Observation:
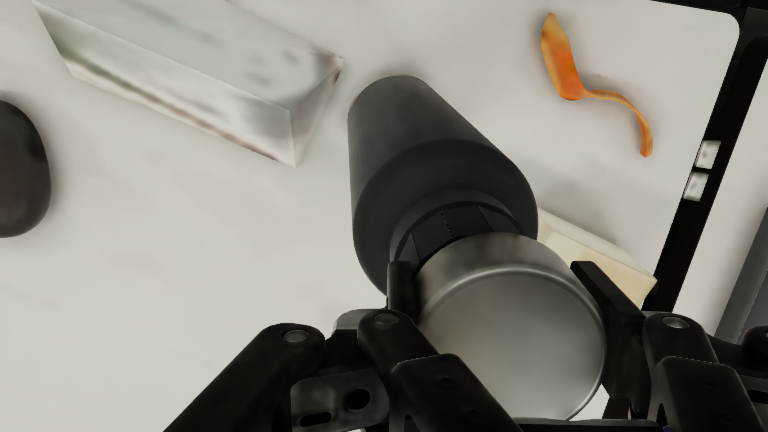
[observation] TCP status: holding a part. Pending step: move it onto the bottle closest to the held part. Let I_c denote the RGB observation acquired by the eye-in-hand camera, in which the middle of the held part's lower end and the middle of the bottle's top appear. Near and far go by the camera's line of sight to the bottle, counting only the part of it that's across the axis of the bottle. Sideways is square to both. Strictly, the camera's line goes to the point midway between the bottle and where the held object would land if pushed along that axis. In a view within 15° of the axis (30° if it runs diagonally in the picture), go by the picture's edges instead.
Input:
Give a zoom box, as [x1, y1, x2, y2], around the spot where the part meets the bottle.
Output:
[340, 162, 610, 432]
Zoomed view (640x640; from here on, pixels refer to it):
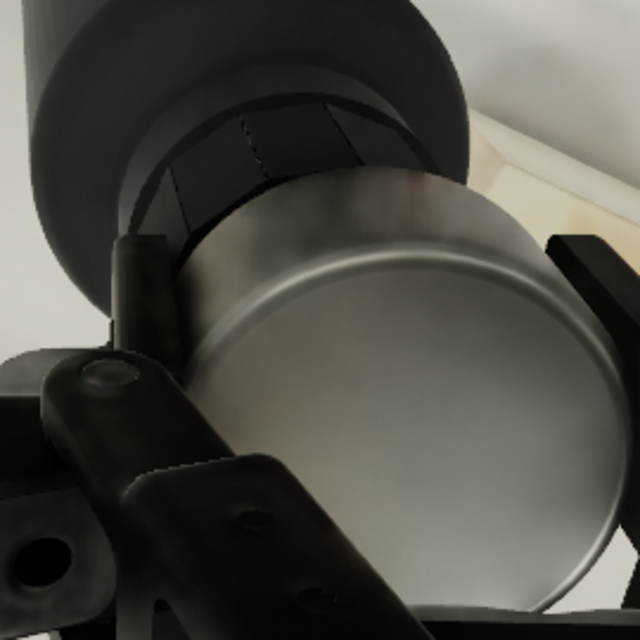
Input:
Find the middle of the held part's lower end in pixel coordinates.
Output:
[361, 362]
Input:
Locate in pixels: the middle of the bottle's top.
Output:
[328, 329]
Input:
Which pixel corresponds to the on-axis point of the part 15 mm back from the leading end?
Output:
[383, 424]
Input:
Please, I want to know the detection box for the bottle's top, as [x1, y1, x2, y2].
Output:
[153, 167, 499, 477]
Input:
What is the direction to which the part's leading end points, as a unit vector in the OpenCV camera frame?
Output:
[0.03, -0.29, 0.96]
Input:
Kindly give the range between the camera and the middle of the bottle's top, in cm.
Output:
16.6 cm
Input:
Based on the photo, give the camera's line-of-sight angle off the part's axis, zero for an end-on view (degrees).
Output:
28.1
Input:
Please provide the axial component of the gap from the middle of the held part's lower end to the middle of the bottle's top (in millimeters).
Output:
6
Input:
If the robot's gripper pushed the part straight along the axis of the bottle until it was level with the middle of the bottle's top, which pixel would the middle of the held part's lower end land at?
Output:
[350, 338]
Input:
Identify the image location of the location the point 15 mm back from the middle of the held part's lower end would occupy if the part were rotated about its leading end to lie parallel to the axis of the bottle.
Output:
[396, 433]
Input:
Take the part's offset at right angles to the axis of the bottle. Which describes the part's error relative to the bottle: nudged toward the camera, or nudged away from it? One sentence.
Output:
It's nudged away from the camera.
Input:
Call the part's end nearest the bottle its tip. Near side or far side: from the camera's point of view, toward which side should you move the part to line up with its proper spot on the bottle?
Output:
Near side
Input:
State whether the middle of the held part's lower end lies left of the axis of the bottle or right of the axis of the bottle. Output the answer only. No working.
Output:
right
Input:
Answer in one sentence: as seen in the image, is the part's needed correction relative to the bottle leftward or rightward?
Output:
Its needed correction is leftward.
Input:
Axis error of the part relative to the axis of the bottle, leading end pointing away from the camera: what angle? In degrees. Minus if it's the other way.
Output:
6.5
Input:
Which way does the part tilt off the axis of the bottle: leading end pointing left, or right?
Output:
right
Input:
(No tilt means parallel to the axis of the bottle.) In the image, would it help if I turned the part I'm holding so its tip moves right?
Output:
No
